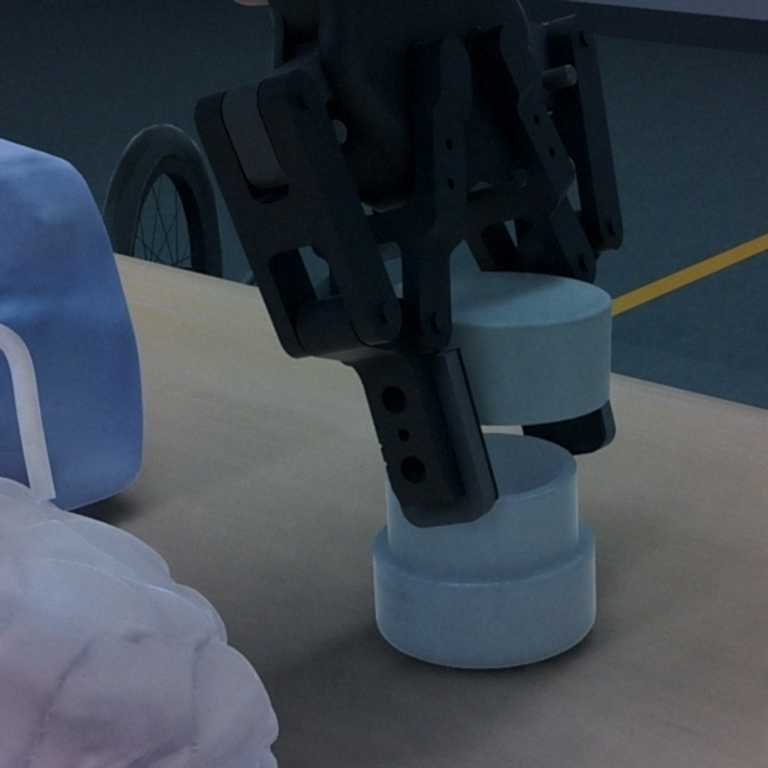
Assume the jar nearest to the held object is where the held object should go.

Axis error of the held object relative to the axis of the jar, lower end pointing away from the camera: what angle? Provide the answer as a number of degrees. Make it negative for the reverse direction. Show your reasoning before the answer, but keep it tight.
Lower end at (494, 393)
20 mm back along its center line: (495, 309)
If it were straight, that would be at (492, 310)
The difference has a component of 1.6 px further from the camera
At about 1.29 px/mm, that's 1.6 / 1.29 = 1.2 mm
Its back end leans asin(1.2 / 20) = 3° that way, so its lower end points nearer to the camera
Answer: -3
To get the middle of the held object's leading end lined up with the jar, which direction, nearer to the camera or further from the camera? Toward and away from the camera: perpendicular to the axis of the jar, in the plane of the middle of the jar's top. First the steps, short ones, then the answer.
Lower end at (494, 393), jar at (480, 465)
Gap along the axis ≈ 13.8 mm
Pushed straight on, it lands at (496, 448)
Its miss has a component of 16.6 px further from the camera
Scale that way ≈ 1.56 px/mm
Offset = 16.6 / 1.56 = 10.6 mm
Answer: nearer
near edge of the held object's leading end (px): (496, 426)
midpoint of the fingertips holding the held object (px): (513, 470)
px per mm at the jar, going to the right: 4.4
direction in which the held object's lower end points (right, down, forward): [0.01, 0.96, 0.27]
